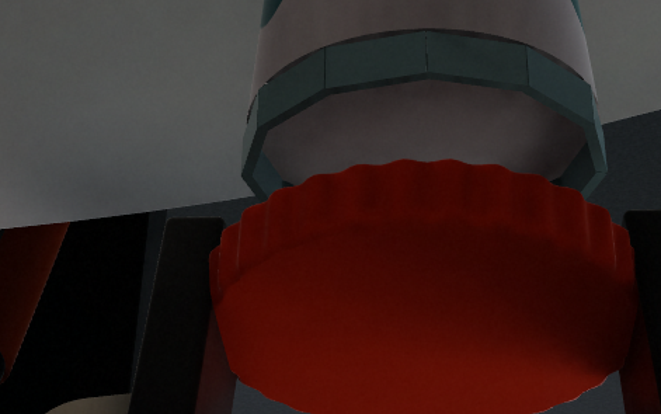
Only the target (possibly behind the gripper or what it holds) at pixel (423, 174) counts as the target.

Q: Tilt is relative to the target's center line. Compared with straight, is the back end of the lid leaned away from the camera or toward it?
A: Toward the camera
